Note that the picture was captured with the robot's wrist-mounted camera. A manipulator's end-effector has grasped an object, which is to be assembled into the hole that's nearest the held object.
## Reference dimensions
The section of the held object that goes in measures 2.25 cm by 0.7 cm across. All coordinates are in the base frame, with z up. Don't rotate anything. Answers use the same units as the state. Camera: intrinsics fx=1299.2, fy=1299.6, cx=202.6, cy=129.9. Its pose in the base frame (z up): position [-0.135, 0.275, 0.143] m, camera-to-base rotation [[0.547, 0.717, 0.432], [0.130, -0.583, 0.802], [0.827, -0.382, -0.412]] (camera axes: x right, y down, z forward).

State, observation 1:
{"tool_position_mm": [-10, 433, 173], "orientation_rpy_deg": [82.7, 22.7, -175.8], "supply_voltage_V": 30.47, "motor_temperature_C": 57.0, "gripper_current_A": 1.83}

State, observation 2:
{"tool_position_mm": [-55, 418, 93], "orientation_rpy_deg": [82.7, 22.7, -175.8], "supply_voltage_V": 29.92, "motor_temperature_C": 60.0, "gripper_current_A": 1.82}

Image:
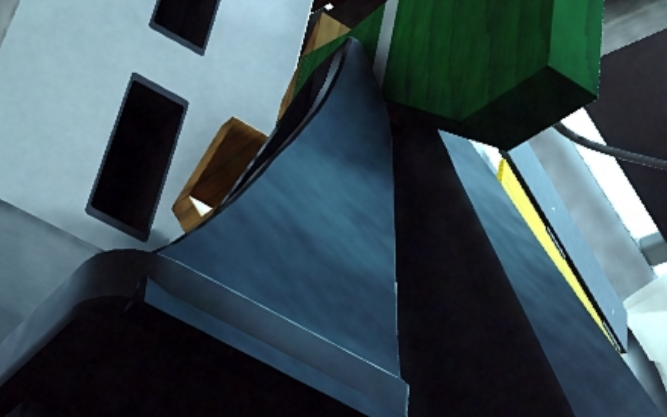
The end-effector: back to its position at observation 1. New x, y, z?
[-10, 433, 173]

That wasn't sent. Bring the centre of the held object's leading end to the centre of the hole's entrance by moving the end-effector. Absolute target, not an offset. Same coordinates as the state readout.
[-65, 426, 88]
